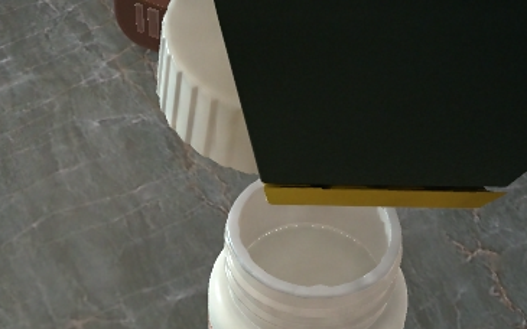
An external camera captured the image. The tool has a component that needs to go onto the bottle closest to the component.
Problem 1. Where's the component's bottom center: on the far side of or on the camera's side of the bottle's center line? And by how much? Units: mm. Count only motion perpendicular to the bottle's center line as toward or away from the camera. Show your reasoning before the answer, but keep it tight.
Bottom at (267, 91), bottle at (314, 226)
Gap along the axis ≈ 30.7 mm
Pushed straight on, it lands at (262, 202)
Its miss has a component of 20.7 px away from the camera
Scale that way ≈ 3.6 px/mm
Offset = 20.7 / 3.6 = 5.8 mm
Answer: Far side, 5.8 mm
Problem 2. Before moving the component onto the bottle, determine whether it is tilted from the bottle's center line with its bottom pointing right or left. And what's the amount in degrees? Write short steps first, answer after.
Bottom at (267, 91)
10 mm back along its center line: (275, 52)
If it were straight, that would be at (269, 49)
The difference has a component of 6.0 px right
At about 5.58 px/mm, that's 6.0 / 5.58 = 1.1 mm
Its top leans asin(1.1 / 10) = 6° that way, so its bottom points left
Answer: Left, 6°
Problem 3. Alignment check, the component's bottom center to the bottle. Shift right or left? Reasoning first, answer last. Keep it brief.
Bottom at (267, 91), bottle at (314, 226)
Gap along the axis ≈ 30.7 mm
Pushed straight on, it lands at (262, 202)
Its miss has a component of 53.8 px left
Scale that way ≈ 4.84 px/mm
Offset = 53.8 / 4.84 = 11.1 mm
Answer: Right
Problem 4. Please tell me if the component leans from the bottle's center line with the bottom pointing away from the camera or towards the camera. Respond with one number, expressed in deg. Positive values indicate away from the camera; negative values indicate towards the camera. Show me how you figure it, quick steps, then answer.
If it were straight, the component would be seen about 48° from end-on
It's seen about 45° from end-on
Its top leans 48 - 45 = 3° towards the camera, so its bottom points away from the camera
Answer: +3
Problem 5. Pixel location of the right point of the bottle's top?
(403, 233)
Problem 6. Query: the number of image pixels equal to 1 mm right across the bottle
4.9
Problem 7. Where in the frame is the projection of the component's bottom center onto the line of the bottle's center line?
(326, 116)
